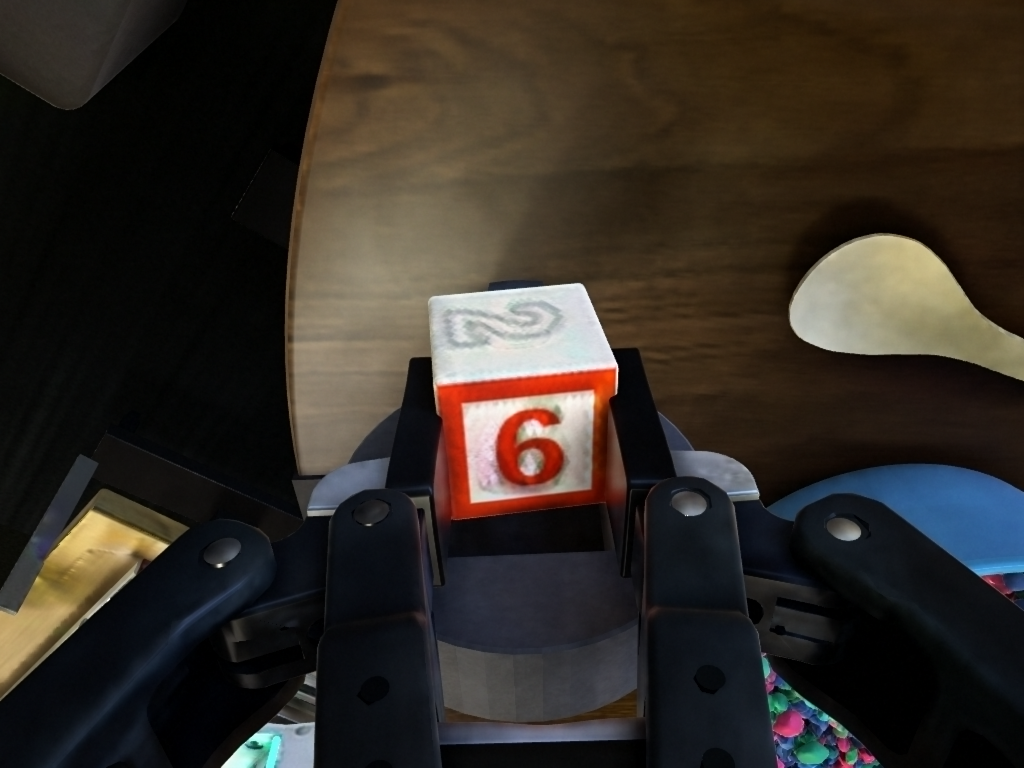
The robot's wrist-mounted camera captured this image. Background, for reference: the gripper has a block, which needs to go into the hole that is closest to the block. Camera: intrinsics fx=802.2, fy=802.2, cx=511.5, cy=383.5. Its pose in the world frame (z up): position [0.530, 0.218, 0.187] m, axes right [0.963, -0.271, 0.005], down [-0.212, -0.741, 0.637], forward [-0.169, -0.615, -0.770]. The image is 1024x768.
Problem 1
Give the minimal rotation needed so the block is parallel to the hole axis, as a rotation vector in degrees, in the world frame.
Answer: [5, -1, 0]

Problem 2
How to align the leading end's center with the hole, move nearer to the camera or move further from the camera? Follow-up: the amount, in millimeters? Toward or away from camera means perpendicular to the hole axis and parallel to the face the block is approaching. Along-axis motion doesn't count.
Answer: 0.4 mm further

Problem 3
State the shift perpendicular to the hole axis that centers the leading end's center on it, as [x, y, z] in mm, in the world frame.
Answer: [0.0, 0.0, -0.4]

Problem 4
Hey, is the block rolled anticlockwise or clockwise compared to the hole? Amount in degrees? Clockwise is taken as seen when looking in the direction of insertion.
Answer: 6° anticlockwise

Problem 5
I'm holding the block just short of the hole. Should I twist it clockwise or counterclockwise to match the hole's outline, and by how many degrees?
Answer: Clockwise, 6 degrees.

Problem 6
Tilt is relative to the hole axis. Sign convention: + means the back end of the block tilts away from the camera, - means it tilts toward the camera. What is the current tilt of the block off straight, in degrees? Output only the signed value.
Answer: +6

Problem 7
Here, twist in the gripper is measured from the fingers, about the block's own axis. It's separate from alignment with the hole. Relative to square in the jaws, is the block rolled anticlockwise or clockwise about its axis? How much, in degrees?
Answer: 6° anticlockwise

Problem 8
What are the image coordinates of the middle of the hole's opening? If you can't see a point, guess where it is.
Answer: (522, 485)

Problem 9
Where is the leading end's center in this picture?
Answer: (521, 460)

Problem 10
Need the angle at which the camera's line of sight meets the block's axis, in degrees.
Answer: 51

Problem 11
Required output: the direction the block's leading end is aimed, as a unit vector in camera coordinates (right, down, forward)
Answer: [0.03, 0.83, 0.56]

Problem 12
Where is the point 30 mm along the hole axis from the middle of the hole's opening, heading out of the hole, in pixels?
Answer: (518, 367)

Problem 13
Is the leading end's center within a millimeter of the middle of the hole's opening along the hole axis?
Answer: no

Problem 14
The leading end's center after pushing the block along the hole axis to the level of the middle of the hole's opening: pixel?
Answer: (522, 486)

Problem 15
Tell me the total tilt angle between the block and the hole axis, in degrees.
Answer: 6
